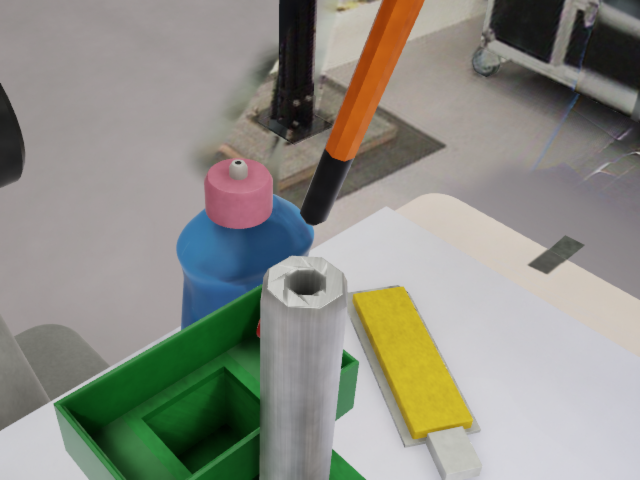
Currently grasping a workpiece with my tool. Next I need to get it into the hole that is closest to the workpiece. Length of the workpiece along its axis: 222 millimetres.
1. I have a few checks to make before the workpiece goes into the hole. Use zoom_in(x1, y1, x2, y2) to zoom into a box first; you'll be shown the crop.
zoom_in(210, 110, 420, 320)
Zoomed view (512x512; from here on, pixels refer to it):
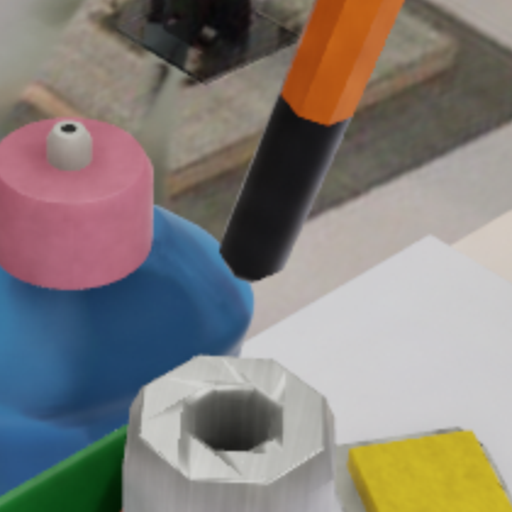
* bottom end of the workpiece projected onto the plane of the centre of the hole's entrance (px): x=237, y=420
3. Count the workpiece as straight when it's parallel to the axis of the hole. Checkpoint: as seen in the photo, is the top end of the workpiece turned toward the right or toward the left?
right
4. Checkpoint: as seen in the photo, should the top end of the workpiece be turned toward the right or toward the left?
left
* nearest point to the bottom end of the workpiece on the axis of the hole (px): x=241, y=262
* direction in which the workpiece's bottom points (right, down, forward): [-0.25, 0.56, 0.79]
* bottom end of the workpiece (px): x=246, y=266
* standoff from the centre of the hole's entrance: 22.0 mm
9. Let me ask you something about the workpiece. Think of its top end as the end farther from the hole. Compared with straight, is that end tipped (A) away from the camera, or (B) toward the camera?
B
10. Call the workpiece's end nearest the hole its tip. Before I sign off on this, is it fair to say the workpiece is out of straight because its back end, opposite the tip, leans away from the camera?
No
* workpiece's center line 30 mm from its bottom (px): x=325, y=78
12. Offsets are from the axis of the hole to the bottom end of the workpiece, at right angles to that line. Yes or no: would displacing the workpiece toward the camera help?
No
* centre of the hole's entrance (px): x=232, y=415
